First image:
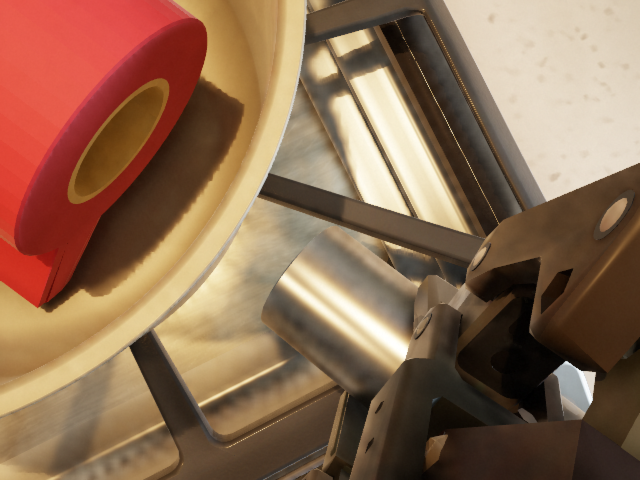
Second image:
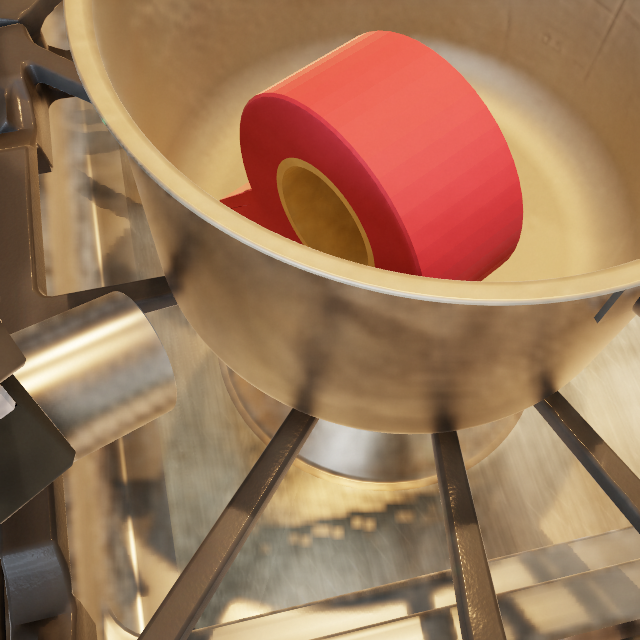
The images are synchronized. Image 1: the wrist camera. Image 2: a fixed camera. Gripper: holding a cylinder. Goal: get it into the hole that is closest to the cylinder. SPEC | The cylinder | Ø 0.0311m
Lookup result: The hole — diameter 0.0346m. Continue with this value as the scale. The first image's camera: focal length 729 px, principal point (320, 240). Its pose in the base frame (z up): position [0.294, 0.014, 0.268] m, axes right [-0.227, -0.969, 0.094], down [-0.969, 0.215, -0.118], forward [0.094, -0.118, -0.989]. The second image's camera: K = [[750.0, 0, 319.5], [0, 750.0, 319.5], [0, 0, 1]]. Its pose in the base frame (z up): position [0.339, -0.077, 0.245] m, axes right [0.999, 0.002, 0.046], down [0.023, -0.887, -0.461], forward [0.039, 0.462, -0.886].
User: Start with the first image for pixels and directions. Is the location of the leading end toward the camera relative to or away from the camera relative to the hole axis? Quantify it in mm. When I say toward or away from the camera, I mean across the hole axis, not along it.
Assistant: Away, 0.3 mm
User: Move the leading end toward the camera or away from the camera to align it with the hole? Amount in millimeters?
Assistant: Toward, 0.3 mm
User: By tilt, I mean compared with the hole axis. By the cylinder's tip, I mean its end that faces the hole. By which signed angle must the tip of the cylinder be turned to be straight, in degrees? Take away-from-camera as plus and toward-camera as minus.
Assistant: -14°
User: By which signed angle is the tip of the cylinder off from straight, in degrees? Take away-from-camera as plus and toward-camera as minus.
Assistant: +14°
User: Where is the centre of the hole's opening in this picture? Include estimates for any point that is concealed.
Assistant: (120, 142)
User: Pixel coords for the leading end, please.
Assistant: (300, 274)
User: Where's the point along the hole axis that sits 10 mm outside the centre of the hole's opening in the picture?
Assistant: (152, 165)
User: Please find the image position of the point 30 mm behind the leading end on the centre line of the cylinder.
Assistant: (393, 347)
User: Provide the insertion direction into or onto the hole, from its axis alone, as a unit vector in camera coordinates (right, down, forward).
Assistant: [-0.80, -0.60, 0.00]
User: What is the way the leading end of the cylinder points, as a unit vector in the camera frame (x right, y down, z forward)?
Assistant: [-0.77, -0.59, 0.24]
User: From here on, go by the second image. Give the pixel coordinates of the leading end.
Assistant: (141, 351)
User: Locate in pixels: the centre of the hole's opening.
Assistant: (323, 225)
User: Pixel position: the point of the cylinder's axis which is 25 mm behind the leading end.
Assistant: (40, 399)
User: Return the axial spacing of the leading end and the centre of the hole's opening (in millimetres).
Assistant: 57.0 mm
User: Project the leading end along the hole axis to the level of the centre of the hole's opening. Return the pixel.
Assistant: (324, 227)
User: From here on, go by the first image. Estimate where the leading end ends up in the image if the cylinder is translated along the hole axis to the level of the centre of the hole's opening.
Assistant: (122, 140)
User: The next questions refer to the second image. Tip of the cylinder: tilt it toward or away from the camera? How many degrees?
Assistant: Toward, 11°
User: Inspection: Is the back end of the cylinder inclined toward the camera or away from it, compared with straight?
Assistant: The back end is inclined 11° toward the camera.
